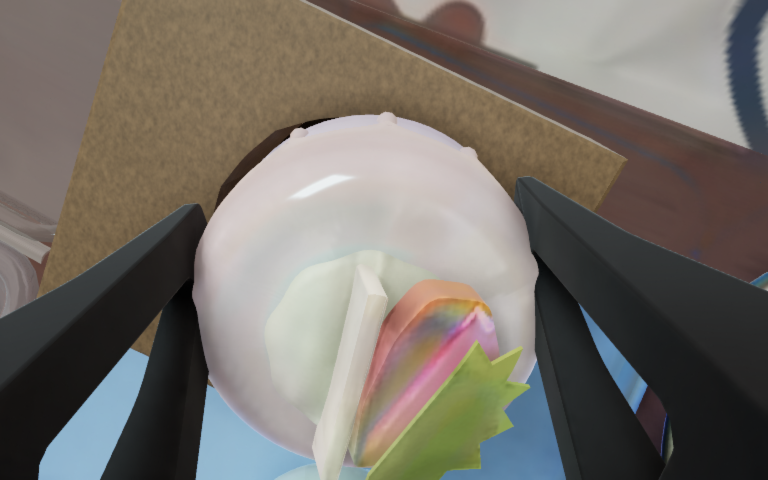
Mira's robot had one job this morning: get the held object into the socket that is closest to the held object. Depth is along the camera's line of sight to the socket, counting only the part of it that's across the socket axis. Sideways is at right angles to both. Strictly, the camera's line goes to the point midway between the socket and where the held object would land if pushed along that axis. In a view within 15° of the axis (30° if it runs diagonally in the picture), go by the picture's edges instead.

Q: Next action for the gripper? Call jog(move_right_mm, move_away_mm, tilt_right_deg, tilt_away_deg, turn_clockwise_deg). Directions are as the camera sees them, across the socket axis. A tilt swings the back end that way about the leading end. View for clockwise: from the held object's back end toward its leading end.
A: jog(-5.3, 5.4, -8, 0, 0)

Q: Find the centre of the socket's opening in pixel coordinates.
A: (344, 260)

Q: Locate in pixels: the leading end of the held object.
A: (370, 258)

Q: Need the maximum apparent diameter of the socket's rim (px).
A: 285 px

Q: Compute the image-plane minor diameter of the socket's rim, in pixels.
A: 262 px

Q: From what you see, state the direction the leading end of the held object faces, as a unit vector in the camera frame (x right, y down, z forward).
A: [-0.01, -0.35, 0.94]

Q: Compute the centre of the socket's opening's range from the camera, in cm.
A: 14.5 cm

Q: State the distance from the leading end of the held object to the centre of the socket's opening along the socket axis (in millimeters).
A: 4.9 mm

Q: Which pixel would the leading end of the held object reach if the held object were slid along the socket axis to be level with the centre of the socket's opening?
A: (373, 251)

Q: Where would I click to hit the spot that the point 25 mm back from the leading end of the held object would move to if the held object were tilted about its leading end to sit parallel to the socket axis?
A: (352, 298)
